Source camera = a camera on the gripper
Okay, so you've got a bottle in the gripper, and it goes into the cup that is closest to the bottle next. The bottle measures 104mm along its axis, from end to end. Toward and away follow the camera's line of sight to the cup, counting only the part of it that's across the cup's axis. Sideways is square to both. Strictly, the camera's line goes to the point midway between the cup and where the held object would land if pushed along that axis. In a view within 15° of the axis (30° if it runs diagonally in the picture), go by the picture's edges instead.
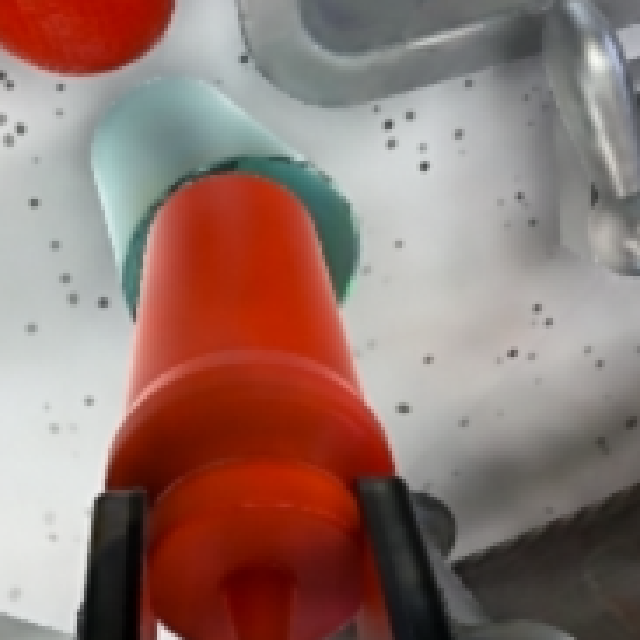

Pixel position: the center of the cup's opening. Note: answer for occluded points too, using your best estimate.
(245,267)
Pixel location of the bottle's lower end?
(231,246)
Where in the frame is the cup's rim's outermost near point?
(187,180)
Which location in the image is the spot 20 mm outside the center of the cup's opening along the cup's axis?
(277,315)
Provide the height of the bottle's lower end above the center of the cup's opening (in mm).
9
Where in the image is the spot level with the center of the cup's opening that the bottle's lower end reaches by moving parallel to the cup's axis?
(219,227)
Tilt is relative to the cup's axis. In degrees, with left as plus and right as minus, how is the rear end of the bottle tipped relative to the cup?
+13°
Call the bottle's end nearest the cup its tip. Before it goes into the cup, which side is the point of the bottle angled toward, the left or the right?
It's angled toward the right.
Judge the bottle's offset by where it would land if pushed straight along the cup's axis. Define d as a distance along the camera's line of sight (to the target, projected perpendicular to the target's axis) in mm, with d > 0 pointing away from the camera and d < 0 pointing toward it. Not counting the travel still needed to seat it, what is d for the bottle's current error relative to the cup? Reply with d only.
-11
